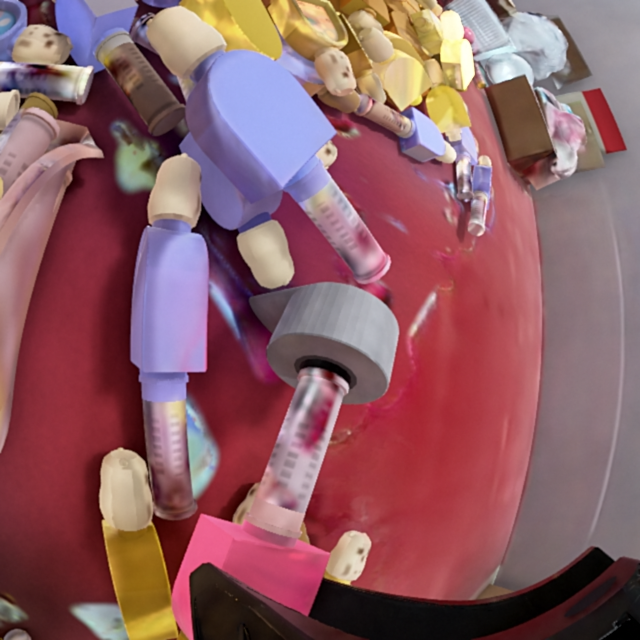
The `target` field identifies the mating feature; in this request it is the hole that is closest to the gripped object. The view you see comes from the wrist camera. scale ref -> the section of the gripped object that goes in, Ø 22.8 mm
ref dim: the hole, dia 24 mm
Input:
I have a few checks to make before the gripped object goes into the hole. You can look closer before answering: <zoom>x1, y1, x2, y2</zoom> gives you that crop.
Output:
<zoom>210, 300, 440, 530</zoom>
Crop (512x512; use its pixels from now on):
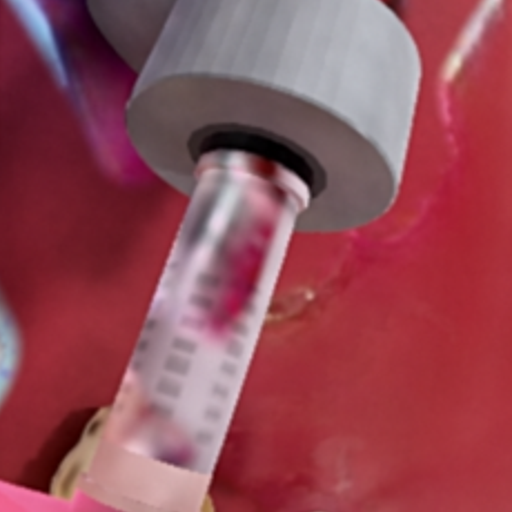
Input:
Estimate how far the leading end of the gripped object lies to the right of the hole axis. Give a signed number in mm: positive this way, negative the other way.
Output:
0.3
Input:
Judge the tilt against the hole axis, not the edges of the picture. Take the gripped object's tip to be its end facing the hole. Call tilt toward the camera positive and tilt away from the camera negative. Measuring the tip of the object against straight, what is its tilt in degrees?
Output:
+7°
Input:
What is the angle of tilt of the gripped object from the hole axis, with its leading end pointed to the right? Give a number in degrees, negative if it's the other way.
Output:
0
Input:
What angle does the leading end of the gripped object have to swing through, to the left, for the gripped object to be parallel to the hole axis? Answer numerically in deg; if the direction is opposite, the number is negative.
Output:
0
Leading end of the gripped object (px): (254, 175)
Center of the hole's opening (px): (256, 165)
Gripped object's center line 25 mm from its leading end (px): (214, 291)
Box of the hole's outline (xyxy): [199, 130, 314, 196]
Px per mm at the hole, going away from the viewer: 2.3
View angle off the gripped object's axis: 69°
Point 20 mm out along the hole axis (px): (225, 253)
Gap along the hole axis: 2.1 mm
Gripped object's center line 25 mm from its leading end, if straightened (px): (215, 288)
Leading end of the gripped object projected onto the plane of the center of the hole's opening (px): (257, 166)
